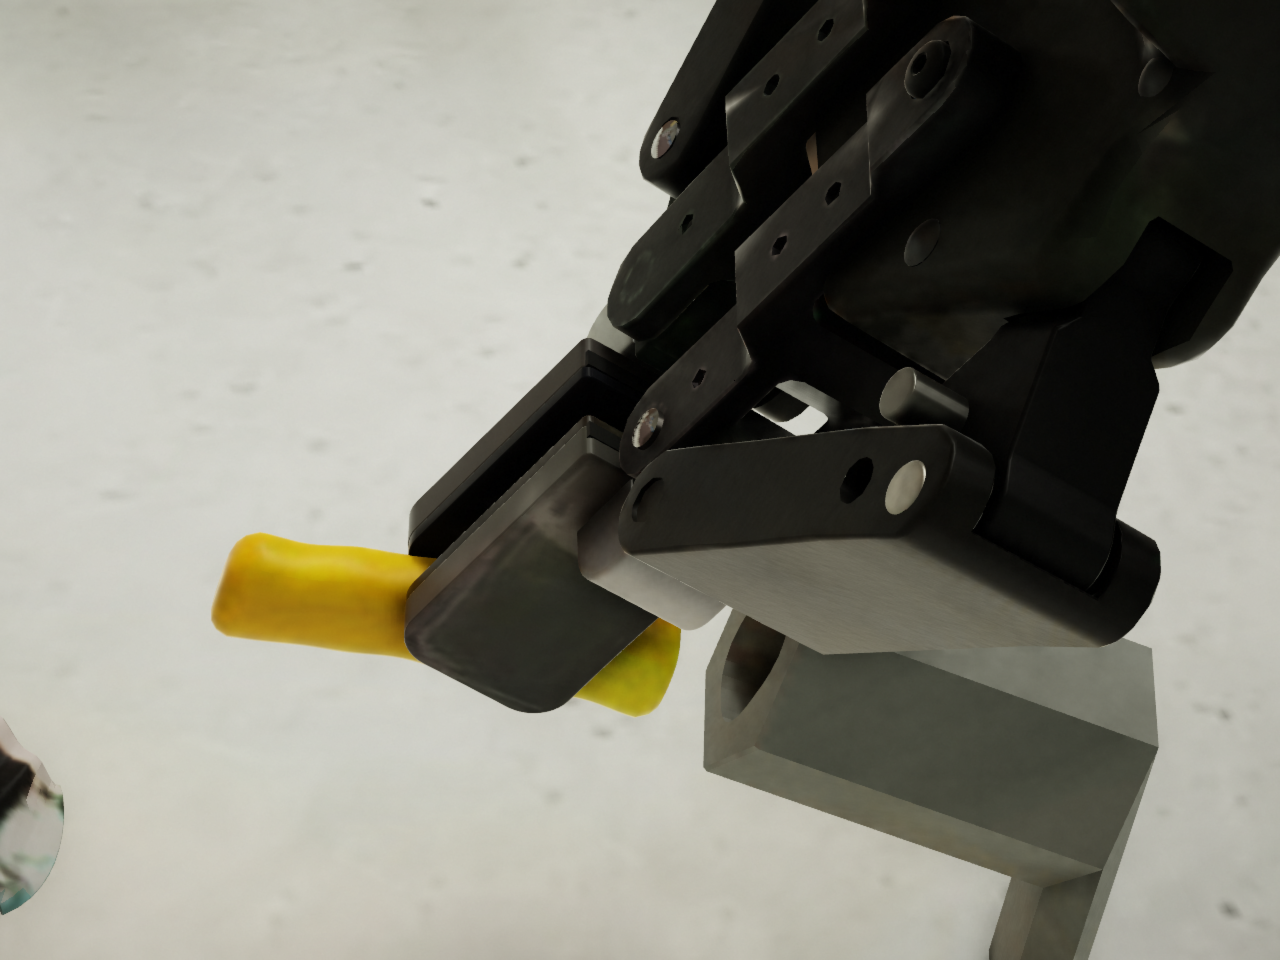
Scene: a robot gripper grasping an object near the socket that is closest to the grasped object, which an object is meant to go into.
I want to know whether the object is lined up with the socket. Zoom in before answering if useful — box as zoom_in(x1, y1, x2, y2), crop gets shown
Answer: zoom_in(300, 310, 950, 960)
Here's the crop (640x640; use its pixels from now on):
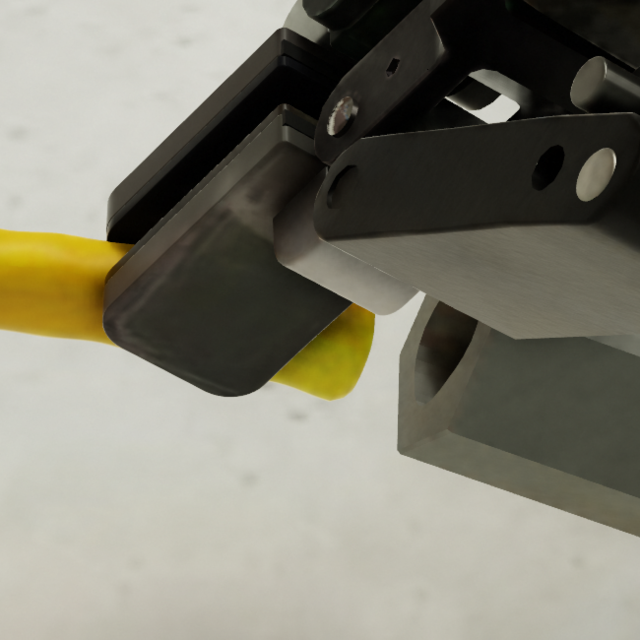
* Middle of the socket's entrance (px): (448, 332)
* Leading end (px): (367, 349)
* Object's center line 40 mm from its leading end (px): (33, 285)
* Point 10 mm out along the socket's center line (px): (372, 304)
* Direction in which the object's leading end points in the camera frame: [0.96, 0.19, 0.20]
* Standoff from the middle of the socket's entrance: 9 mm
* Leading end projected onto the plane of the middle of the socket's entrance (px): (438, 374)
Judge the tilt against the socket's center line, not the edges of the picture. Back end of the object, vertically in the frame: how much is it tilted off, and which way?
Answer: 8°, down
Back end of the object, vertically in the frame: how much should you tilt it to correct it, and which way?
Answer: 8°, up
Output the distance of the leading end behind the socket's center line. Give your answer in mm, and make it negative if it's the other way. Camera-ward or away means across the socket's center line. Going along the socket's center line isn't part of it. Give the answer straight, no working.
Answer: -2
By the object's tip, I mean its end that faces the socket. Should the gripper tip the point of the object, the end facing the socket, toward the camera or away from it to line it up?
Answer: Away from it
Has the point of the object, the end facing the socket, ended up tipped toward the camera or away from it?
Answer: Toward the camera
